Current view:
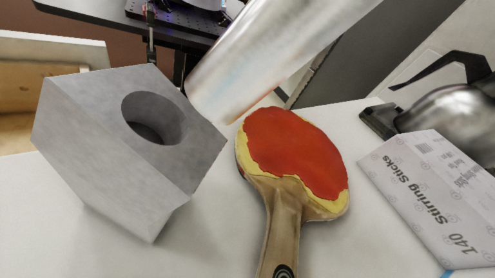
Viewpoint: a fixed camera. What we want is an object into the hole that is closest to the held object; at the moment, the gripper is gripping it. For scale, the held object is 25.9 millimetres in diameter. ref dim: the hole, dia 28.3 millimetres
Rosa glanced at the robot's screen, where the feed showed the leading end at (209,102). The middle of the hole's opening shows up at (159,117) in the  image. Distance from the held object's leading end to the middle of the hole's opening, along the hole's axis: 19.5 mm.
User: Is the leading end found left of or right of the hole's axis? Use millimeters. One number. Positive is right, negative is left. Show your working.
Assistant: Leading end at (209,102), hole at (159,117)
Gap along the axis ≈ 19.5 mm
Pushed straight in, it lands at (185,127)
Its miss has a component of 25.3 px right
Scale that way ≈ 2.35 px/mm
Offset = 25.3 / 2.35 = 10.8 mm
Answer: 10.8
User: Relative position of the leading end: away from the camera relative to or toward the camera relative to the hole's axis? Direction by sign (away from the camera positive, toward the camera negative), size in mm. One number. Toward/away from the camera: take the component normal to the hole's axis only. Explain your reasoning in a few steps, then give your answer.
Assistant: Leading end at (209,102), hole at (159,117)
Gap along the axis ≈ 19.5 mm
Pushed straight in, it lands at (185,127)
Its miss has a component of 7.6 px away from the camera
Scale that way ≈ 1.49 px/mm
Offset = 7.6 / 1.49 = 5.1 mm
Answer: 5.1
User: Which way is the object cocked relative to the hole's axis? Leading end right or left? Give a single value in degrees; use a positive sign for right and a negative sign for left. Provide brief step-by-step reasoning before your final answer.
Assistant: Leading end at (209,102)
30 mm back along its center line: (263,48)
If it were straight, that would be at (263,48)
The difference has a component of 0.8 px right
At about 3.04 px/mm, that's 0.8 / 3.04 = 0.3 mm
Its tail end leans asin(0.3 / 30) = 1° that way, so its leading end points left
Answer: -1
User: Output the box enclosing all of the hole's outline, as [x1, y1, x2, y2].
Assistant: [121, 91, 189, 145]
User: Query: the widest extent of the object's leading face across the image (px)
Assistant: 64 px
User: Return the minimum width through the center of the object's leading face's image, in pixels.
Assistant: 30 px
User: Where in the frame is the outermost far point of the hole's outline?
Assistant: (174,103)
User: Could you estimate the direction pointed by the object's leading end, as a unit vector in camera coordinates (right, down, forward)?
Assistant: [-0.72, 0.51, 0.46]
